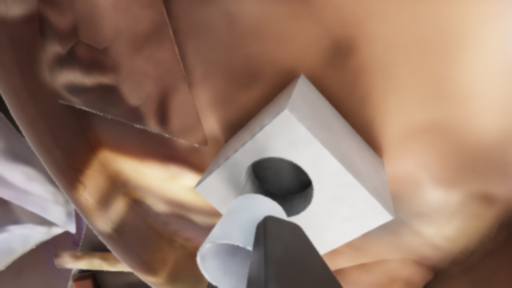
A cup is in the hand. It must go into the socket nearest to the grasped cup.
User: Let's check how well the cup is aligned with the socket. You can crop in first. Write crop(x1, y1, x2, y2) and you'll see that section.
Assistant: crop(140, 78, 350, 288)
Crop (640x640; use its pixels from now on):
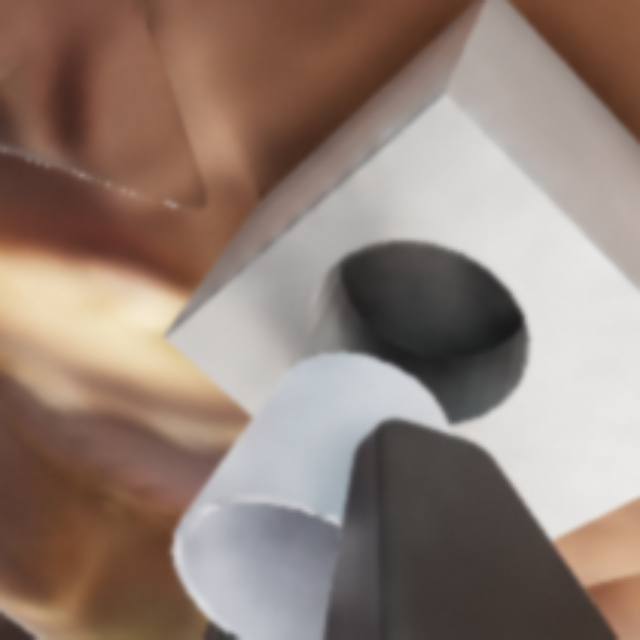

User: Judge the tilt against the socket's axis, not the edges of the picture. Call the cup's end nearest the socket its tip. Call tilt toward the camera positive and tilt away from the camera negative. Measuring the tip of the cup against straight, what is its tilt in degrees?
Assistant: +5°

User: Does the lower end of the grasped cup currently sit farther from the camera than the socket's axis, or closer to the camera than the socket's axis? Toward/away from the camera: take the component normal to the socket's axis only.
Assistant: Farther

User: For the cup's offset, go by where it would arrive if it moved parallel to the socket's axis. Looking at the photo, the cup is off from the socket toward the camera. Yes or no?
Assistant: No

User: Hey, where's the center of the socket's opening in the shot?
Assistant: (416, 337)

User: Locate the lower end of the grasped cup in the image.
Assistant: (361, 422)

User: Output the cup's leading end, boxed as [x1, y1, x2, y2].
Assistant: [273, 349, 453, 489]

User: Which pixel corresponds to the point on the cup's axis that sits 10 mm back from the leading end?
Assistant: (330, 501)

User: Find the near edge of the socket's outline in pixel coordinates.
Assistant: (448, 247)

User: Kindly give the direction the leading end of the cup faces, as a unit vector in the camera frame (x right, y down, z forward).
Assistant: [0.29, -0.51, 0.81]

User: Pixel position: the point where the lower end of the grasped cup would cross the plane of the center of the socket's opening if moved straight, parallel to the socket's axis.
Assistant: (373, 389)

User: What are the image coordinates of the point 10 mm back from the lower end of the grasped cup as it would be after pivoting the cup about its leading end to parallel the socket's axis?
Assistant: (334, 496)
